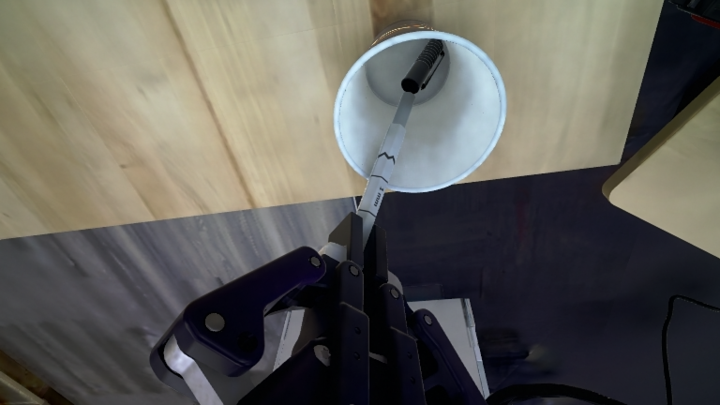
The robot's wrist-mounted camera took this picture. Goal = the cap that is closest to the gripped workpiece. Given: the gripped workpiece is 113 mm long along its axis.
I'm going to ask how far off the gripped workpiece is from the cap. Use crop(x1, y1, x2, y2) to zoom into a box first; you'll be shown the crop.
crop(360, 50, 460, 150)
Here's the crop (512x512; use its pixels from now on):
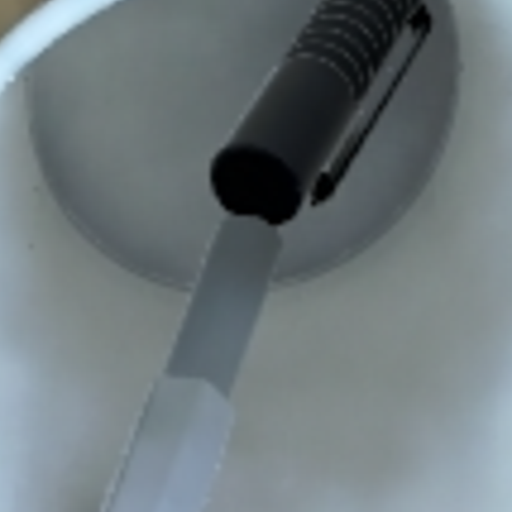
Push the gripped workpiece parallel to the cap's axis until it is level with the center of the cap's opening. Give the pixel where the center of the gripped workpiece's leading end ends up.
(262, 219)
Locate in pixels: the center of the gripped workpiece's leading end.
(248, 242)
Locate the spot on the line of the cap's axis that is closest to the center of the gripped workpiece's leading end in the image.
(240, 209)
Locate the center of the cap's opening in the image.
(254, 187)
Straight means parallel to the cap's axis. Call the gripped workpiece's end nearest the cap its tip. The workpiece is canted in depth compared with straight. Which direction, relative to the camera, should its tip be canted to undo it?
Away from the camera
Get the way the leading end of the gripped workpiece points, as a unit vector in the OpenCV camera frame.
[0.32, -0.85, 0.42]
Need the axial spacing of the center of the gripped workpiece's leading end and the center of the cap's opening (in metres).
0.0045
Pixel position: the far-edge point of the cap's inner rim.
(238, 214)
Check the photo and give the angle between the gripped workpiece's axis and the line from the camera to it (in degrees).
47
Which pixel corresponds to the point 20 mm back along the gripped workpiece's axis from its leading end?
(204, 363)
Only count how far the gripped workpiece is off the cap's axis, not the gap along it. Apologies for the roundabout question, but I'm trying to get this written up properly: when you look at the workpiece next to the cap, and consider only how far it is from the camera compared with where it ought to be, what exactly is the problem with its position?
It's too far from the camera
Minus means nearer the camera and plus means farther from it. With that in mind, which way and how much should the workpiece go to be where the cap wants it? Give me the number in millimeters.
-3.8 mm
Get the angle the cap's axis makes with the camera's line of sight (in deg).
43
